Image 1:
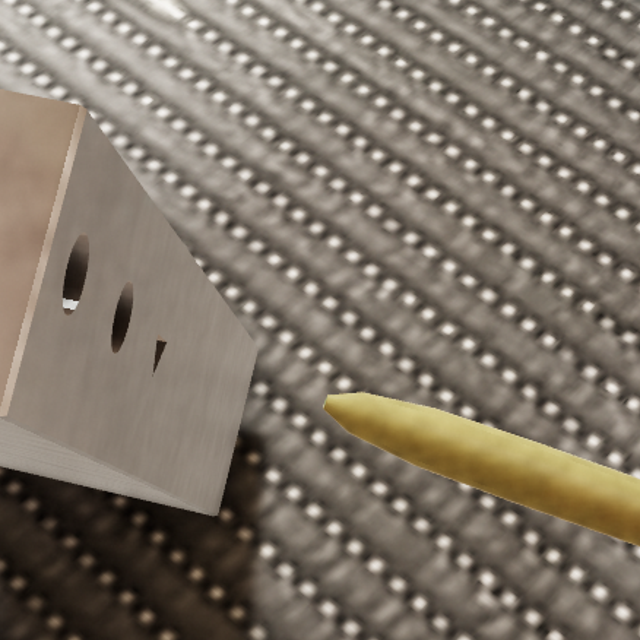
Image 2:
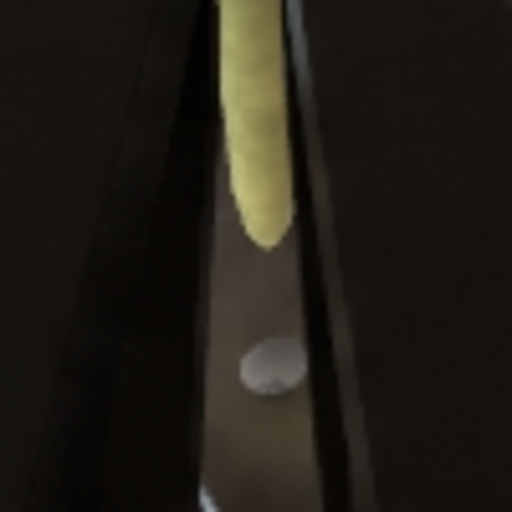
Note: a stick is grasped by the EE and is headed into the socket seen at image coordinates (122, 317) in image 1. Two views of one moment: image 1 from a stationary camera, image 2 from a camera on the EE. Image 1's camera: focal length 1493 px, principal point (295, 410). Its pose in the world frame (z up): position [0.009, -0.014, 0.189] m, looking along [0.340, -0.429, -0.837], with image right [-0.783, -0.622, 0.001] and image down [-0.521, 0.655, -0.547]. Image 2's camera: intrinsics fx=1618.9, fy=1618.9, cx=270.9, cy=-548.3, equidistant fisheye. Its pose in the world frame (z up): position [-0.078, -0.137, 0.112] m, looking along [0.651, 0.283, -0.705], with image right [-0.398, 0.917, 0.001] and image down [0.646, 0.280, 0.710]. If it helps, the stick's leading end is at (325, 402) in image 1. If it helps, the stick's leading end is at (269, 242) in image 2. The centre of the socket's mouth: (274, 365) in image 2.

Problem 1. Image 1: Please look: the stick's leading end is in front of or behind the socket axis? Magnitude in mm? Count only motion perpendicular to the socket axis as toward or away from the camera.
behind, 6.5 mm
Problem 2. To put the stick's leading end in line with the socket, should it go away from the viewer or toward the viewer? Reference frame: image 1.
toward
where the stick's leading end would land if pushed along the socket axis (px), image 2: (270, 297)
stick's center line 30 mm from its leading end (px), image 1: (607, 501)
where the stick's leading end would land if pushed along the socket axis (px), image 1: (131, 359)
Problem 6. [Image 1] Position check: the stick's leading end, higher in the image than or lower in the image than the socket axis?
lower
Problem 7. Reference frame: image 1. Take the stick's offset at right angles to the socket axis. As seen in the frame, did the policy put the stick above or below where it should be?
Below
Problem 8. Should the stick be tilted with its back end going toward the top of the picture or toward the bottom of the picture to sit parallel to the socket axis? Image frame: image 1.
up
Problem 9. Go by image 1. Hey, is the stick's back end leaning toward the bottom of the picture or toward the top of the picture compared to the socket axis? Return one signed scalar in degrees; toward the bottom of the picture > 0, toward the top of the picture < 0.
7
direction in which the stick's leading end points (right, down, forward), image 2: [0.03, 0.87, 0.50]
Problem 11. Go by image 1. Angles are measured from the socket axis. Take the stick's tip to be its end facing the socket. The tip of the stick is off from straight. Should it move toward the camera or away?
away
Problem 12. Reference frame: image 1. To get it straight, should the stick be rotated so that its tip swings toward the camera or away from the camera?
Away from the camera
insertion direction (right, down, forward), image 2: [0.00, 0.70, 0.71]
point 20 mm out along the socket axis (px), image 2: (274, 319)
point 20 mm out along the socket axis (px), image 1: (326, 361)
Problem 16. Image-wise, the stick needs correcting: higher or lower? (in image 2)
Lower
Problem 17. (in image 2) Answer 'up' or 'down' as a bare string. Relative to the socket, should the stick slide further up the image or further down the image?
down
